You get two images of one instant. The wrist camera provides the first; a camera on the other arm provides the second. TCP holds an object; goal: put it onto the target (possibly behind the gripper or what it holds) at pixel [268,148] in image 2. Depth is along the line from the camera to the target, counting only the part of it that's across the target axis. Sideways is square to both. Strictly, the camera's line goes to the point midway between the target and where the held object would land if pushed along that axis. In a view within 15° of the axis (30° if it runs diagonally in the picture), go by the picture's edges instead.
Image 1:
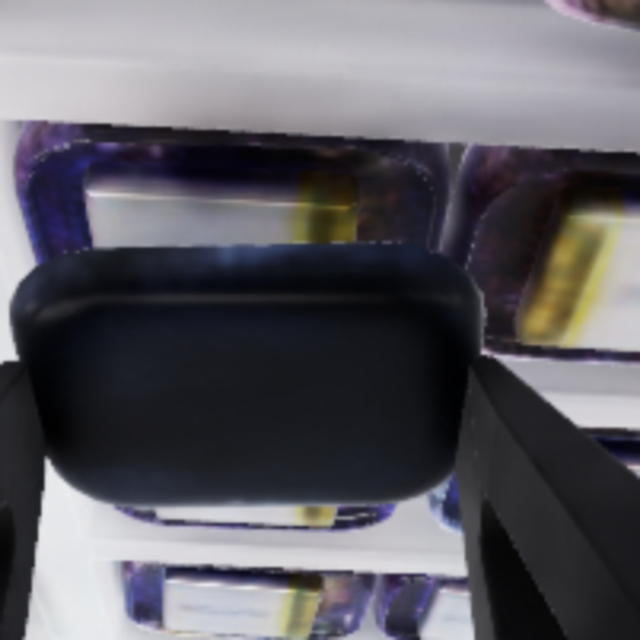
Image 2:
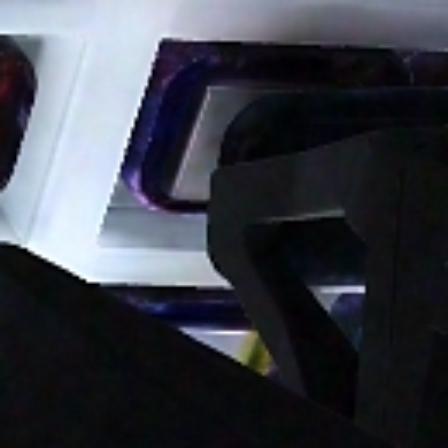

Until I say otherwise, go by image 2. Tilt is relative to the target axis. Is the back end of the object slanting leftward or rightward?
It slants rightward.
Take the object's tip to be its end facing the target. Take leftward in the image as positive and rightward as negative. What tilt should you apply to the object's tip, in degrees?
-8°
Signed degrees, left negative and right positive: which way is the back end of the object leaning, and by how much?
+8°
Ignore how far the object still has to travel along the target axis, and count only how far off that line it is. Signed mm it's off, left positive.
-5 mm
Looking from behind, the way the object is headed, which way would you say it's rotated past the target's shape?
Counterclockwise.
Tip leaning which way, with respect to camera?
Away from the camera.
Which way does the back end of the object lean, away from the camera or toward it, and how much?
Toward the camera, 6 degrees.
